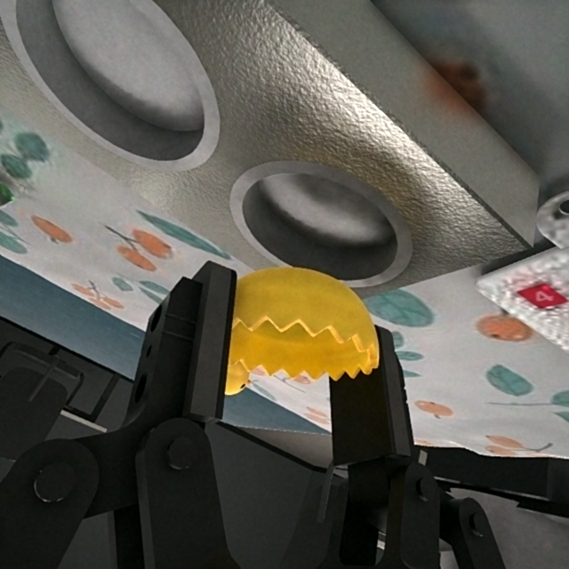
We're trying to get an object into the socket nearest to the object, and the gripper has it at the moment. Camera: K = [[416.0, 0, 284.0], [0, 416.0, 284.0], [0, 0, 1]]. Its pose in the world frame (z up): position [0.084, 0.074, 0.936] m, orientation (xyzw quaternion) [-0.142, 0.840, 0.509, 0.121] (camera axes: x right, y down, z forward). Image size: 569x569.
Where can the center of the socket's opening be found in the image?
(316, 234)

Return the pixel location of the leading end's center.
(296, 286)

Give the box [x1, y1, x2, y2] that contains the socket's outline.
[242, 173, 397, 280]

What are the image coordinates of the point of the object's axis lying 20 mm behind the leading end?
(288, 353)

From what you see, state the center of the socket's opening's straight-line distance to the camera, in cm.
12.3 cm

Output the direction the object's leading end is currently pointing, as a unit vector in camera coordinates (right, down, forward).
[0.12, -0.90, 0.43]

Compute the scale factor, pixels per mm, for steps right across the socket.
3.4

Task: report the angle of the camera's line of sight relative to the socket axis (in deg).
55°

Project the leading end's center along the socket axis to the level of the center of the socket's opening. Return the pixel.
(313, 244)

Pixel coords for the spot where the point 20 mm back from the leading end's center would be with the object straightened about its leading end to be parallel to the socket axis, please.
(271, 348)

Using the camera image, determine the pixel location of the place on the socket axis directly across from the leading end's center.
(298, 277)

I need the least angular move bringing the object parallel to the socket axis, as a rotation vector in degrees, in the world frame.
[2, 14, 0]

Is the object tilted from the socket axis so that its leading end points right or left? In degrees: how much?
left, 14°

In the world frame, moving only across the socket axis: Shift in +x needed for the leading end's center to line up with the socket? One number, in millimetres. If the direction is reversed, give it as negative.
0.1

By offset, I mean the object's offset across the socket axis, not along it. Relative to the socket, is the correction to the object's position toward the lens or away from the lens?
Toward the lens

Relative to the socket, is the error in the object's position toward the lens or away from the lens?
Away from the lens

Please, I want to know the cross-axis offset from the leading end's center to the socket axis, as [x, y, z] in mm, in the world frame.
[0.1, -5.4, 0.0]

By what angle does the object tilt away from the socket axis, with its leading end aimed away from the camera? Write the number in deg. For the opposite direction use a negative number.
-1

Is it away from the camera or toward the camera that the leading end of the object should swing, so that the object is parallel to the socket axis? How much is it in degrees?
away, 1°
